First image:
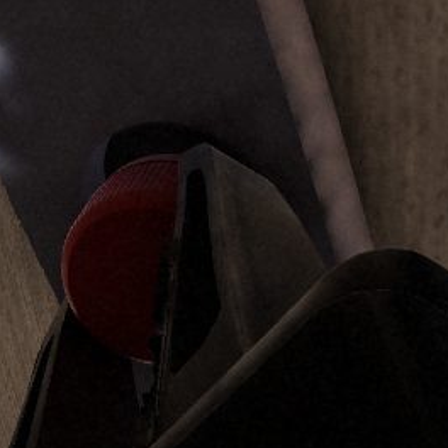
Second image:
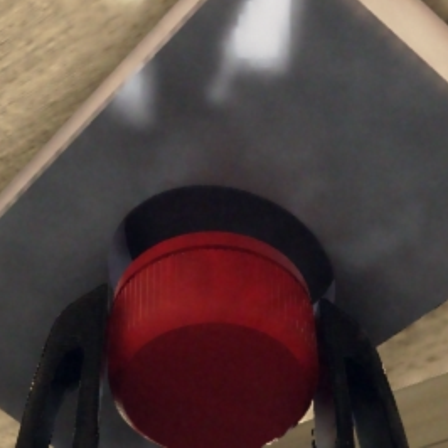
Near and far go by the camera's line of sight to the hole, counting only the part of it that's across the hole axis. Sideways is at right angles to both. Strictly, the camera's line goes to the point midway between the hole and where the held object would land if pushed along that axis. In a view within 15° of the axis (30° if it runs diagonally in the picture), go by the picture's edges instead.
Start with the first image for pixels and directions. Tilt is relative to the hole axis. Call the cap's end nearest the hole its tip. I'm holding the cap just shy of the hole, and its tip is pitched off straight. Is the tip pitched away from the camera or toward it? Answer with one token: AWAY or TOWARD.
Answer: AWAY

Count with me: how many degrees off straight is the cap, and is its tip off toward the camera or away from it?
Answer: 11.6 degrees, away from the camera.

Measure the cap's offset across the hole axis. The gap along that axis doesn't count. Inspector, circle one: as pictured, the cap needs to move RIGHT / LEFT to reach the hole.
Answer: Left

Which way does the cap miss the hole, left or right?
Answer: right
